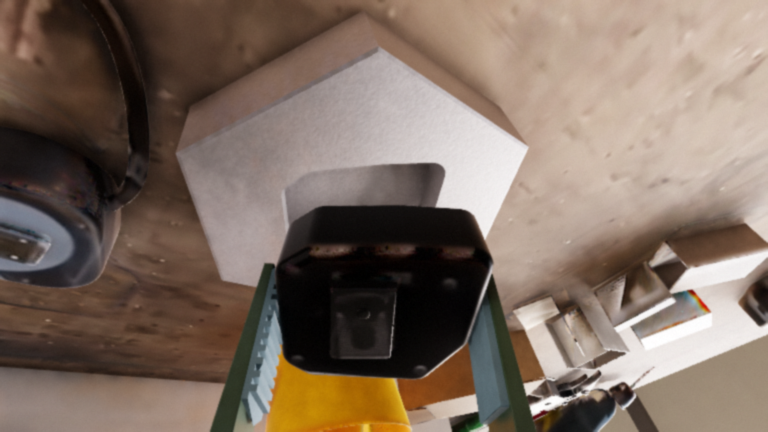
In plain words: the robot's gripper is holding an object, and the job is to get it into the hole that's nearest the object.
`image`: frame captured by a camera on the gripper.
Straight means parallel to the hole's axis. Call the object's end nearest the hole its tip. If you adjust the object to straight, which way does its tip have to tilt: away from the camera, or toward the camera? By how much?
Toward the camera, 15 degrees
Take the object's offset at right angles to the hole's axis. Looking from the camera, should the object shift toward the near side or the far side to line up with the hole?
Far side
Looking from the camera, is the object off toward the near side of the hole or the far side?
Near side
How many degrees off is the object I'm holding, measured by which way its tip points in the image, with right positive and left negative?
8°
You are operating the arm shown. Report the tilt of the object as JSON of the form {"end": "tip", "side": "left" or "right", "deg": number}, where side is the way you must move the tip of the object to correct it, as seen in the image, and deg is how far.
{"end": "tip", "side": "left", "deg": 8}
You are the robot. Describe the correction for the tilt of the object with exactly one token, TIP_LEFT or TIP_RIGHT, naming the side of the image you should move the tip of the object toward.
TIP_LEFT
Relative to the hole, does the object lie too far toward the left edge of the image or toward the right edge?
It lies too far toward the right edge.
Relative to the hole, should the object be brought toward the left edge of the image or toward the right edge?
It should be brought toward the left edge.
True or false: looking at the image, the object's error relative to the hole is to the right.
True
